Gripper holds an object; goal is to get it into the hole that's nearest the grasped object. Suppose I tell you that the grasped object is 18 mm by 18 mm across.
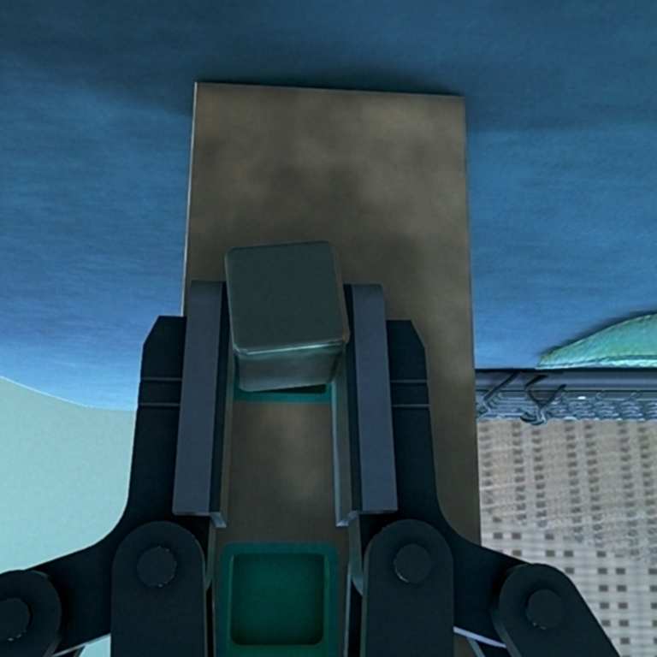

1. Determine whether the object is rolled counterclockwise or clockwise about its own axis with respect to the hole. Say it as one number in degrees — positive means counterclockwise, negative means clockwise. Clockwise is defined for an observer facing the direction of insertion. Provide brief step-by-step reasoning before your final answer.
Across its leading end, its midline runs from [233, 346] to [330, 337]
Matched to the hole, that would run from [233, 340] to [330, 343]
So it's rolled about 8° counterclockwise
Answer: 8
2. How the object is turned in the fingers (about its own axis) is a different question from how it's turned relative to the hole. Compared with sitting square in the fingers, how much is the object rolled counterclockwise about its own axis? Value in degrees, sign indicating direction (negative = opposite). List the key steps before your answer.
Across its leading end, its midline runs from [233, 346] to [330, 337]
Square in the fingers, that would run from [233, 341] to [330, 343]
So it's rolled about 7° counterclockwise
Answer: 7
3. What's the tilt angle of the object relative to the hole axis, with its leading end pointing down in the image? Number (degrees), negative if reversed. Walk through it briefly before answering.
Leading end at [282, 342]
20 mm back along its center line: [286, 300]
If it were straight, that would be at [284, 315]
The difference has a component of 15.1 px up in the image
At about 6.11 px/mm, that's 15.1 / 6.11 = 2.5 mm
Its tail end leans asin(2.5 / 20) = 7° that way, so its leading end points down in the image
Answer: 7
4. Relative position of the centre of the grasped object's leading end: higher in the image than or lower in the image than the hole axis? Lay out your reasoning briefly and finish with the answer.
Leading end at [282, 342], hole at [285, 346]
Gap along the axis ≈ 14.7 mm
Pushed straight in, it lands at [281, 357]
Its miss has a component of 10.5 px down in the image
Scale that way ≈ 4.78 px/mm
Offset = 10.5 / 4.78 = 2.2 mm
Answer: lower
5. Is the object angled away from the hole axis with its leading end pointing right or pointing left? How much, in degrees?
1° left
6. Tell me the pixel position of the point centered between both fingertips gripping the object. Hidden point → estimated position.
[285, 340]
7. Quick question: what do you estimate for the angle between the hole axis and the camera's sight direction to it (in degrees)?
12
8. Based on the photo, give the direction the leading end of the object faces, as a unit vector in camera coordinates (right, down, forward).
[-0.09, 0.35, 0.93]
